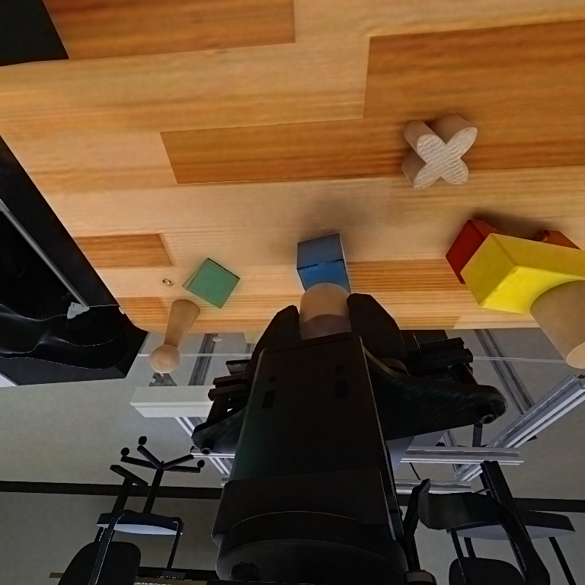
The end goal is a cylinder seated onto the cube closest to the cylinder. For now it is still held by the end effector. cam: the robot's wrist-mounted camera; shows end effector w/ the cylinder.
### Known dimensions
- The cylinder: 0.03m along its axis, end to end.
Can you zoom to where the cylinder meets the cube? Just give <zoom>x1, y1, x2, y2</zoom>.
<zoom>220, 180, 400, 360</zoom>
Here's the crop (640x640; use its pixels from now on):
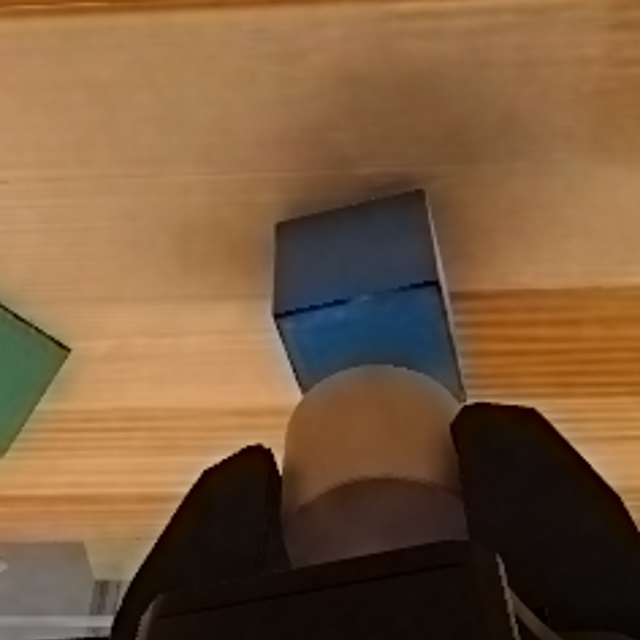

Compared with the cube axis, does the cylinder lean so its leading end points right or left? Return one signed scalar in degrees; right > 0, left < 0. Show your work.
Leading end at x=376, y=444
20 mm back along its center line: x=381, y=519
If it were straight, that would be at x=382, y=544
The difference has a component of 0.1 px right
At about 7.06 px/mm, that's 0.1 / 7.06 = 0.0 mm
Its back end leans asin(0.0 / 20) = 0° that way
So: 0

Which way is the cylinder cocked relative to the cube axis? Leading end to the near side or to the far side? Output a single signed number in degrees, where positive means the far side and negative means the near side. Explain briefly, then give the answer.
If it were straight, the cylinder would be seen about 47° from end-on
It's seen about 32° from end-on
Its back end leans 47 - 32 = 15° to the near side, so its leading end points to the far side
So: 15

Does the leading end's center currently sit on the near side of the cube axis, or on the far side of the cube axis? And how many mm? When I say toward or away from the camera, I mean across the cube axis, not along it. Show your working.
Leading end at x=376, y=444, cube at x=372, y=362
Gap along the axis ≈ 23.4 mm
Pushed straight on, it lands at x=370, y=347
Its miss has a component of 15.3 px to the near side
Scale that way ≈ 4.23 px/mm
Offset = 15.3 / 4.23 = 3.6 mm
So: 3.6 mm to the near side
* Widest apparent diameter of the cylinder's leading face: 185 px
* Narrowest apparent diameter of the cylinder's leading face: 155 px
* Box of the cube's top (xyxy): [268, 278, 469, 434]
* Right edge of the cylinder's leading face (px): x=470, y=438
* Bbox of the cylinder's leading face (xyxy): [285, 363, 470, 517]
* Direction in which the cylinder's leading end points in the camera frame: [0.07, -0.49, 0.87]
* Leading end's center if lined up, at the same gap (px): x=378, y=459
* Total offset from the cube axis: 3.6 mm
